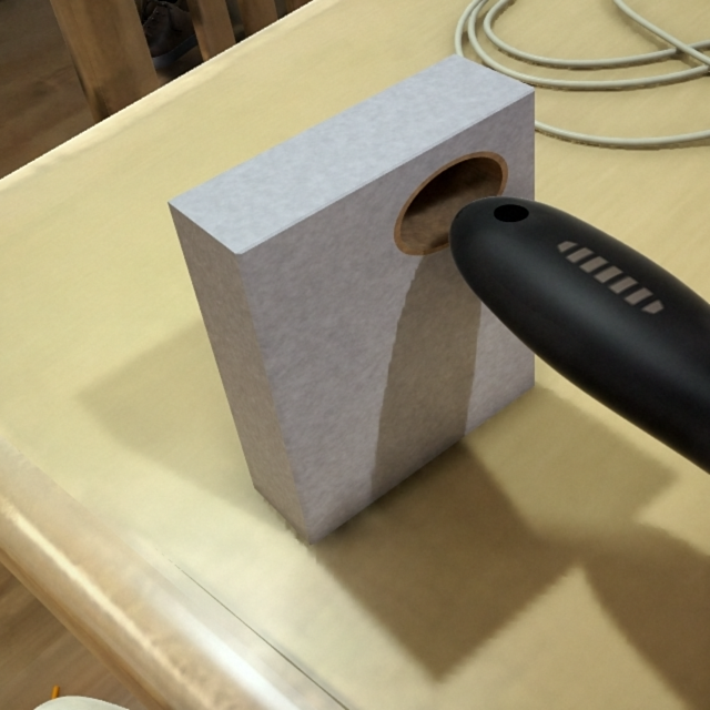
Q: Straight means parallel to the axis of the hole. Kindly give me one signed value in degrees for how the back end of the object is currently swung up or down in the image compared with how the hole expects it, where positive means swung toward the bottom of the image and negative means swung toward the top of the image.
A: +5.2°
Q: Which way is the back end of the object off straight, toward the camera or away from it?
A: Toward the camera, by 2.7°.
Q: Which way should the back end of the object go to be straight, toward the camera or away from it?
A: Away from the camera, by 2.7°.
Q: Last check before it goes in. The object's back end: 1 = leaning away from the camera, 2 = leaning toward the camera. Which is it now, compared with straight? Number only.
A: 2
